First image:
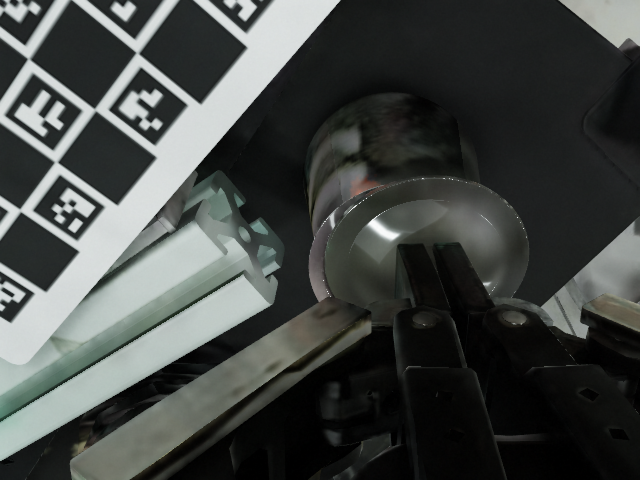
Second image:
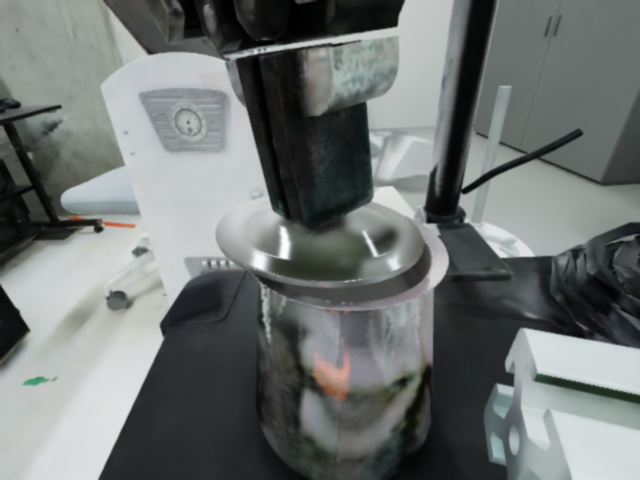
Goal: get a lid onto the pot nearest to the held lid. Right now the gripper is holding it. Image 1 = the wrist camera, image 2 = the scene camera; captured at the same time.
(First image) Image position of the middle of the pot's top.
(404, 269)
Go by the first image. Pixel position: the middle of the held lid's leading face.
(425, 261)
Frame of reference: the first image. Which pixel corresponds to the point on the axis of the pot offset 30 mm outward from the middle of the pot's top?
(414, 335)
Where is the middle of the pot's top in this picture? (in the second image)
(345, 242)
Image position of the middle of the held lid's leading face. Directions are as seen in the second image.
(319, 230)
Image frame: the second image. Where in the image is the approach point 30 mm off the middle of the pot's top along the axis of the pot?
(346, 131)
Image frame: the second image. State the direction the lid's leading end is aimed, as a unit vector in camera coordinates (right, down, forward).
[-0.05, 0.89, 0.45]
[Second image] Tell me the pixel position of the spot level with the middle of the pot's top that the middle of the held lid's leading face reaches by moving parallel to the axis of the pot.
(320, 241)
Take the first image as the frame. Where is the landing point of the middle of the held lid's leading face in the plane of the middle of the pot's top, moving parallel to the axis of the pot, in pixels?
(423, 254)
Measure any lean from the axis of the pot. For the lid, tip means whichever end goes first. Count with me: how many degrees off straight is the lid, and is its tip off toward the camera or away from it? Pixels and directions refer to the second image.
3 degrees, toward the camera.
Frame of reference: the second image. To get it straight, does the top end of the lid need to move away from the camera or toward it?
Toward
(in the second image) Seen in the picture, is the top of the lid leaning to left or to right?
right
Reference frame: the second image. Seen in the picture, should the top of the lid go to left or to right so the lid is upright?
left
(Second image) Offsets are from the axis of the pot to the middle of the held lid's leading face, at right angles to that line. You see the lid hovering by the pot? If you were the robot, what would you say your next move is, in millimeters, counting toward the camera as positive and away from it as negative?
+0.7 mm
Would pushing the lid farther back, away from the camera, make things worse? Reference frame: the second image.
Yes
